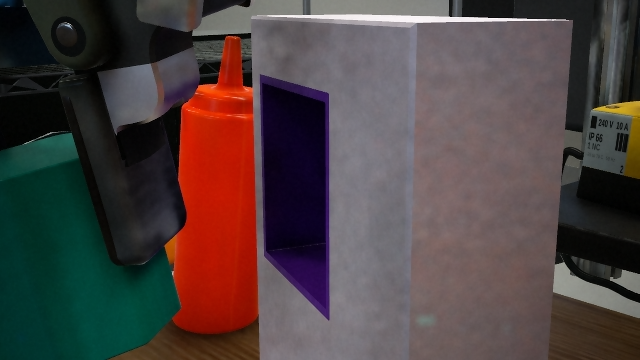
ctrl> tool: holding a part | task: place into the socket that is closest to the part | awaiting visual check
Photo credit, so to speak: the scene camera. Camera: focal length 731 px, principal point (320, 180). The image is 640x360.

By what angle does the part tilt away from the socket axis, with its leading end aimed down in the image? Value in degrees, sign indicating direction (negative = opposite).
-12
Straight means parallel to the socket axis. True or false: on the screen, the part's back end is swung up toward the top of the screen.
False
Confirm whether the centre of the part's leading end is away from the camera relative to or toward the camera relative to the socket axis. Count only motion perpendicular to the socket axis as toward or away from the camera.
Away
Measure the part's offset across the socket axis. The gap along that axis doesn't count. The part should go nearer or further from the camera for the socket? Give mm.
Nearer, 3.8 mm.
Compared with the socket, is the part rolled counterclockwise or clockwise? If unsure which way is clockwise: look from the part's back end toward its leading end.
Counterclockwise
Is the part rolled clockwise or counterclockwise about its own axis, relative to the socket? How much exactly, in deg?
2 deg counterclockwise
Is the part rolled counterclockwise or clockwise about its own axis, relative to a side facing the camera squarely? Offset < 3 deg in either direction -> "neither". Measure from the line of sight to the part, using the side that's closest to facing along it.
Clockwise
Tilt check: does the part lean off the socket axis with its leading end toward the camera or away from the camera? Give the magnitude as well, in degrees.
2 deg away
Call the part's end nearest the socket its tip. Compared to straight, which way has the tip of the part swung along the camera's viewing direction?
Away from the camera
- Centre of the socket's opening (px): (291, 187)
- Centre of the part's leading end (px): (150, 216)
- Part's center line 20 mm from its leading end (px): (59, 246)
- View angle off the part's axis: 80 deg
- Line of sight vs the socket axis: 71 deg
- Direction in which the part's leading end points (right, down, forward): [0.87, -0.30, 0.40]
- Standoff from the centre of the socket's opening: 32.3 mm
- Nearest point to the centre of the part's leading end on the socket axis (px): (151, 201)
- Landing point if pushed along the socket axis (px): (287, 201)
